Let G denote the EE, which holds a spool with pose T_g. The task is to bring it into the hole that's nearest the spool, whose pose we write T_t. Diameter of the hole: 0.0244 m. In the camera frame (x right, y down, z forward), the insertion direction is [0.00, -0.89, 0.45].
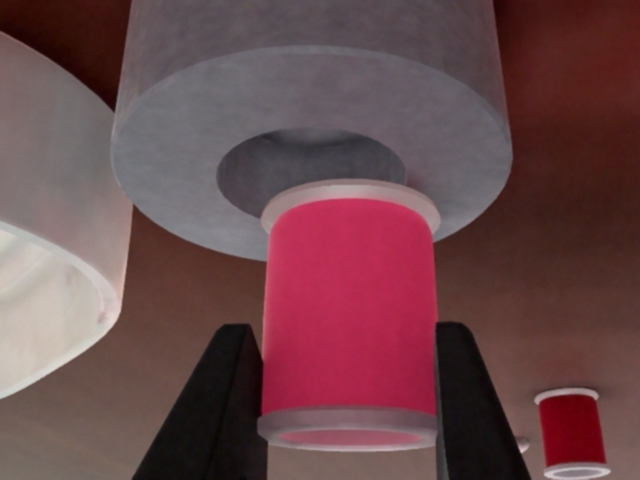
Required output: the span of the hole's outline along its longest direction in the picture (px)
191
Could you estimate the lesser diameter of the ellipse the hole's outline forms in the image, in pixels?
100
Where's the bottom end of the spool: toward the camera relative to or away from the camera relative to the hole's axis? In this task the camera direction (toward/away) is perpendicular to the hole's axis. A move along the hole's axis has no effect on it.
Away
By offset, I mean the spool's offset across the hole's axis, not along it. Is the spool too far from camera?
Yes
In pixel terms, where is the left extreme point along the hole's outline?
(216, 183)
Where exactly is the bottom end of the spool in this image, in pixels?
(350, 217)
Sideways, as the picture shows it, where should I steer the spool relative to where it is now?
Further left
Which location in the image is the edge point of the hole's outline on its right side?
(407, 181)
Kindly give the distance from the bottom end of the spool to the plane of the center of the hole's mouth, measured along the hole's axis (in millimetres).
4.3
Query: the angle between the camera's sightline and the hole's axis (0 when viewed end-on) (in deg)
59
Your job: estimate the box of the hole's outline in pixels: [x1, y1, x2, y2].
[215, 127, 406, 226]
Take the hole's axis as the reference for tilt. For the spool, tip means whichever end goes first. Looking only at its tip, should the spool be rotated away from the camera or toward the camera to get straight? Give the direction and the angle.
Away from the camera, 5°
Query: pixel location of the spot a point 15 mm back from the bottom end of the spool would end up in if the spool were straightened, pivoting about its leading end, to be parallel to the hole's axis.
(352, 327)
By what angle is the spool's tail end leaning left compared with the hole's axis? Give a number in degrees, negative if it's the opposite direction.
1
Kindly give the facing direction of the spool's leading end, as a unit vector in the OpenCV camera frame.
[0.02, -0.93, 0.37]
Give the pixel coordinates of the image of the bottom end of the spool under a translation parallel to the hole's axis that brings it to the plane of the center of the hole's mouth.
(349, 188)
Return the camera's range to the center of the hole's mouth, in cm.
9.9 cm
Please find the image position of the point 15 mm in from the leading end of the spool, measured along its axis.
(350, 331)
